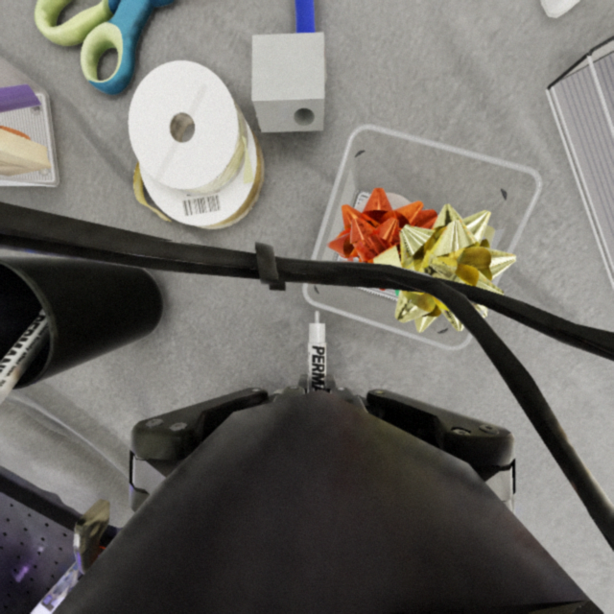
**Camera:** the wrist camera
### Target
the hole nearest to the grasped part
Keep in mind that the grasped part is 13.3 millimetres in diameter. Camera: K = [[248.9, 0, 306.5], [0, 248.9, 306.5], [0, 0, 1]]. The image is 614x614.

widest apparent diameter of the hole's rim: 21 px
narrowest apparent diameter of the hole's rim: 17 px
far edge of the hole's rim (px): (304, 125)
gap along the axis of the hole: 128.8 mm
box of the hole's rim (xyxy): [293, 108, 314, 125]
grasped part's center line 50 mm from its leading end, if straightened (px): (318, 383)
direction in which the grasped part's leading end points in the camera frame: [0.01, -1.00, 0.08]
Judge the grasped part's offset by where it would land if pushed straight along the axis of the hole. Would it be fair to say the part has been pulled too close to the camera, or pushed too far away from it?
pushed
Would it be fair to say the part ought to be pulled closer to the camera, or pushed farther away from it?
pulled
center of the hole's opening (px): (304, 117)
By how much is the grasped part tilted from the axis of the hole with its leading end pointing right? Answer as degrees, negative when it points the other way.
1.2
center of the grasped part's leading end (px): (317, 310)
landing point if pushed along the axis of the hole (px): (315, 136)
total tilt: 1.2 degrees
